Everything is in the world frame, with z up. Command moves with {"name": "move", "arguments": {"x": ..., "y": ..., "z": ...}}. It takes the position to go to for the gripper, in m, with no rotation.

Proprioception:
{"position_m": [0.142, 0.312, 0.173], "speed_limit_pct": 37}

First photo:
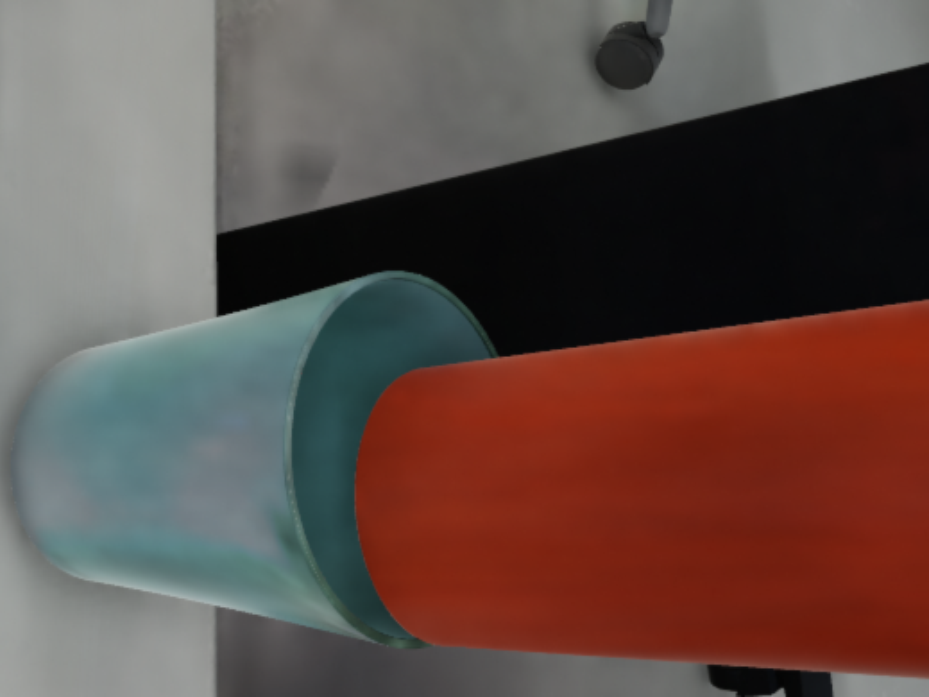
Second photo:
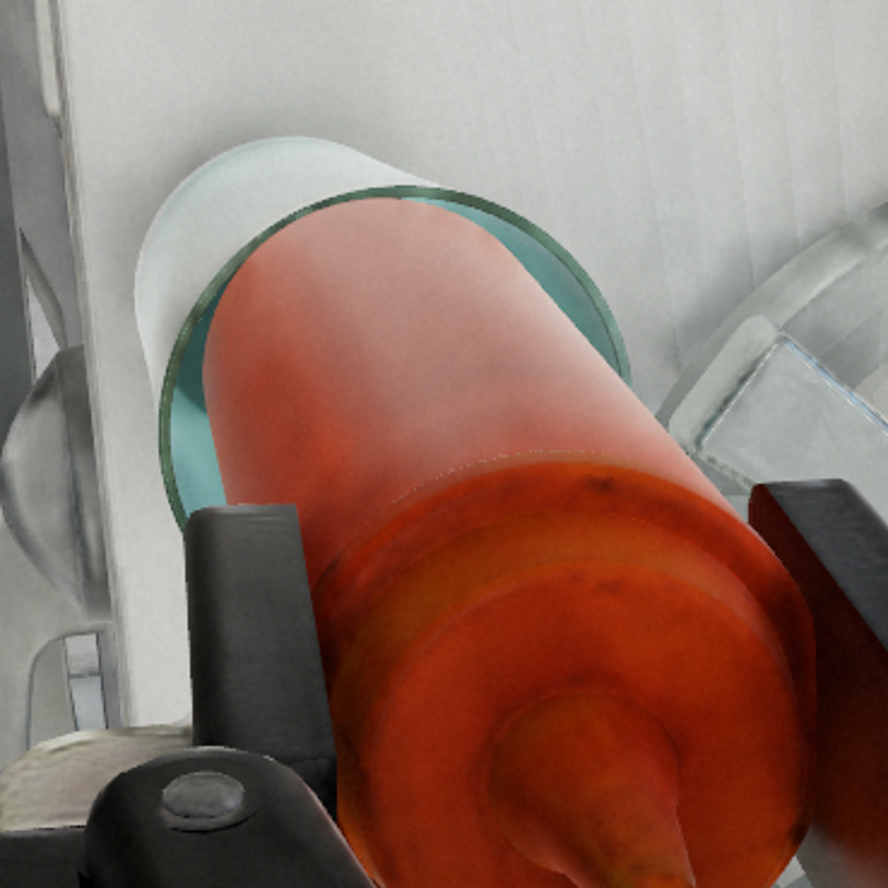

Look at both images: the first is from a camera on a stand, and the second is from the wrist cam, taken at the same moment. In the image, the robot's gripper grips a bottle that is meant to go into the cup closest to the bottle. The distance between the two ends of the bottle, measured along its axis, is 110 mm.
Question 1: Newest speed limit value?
37%
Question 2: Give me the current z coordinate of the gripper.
0.173 m
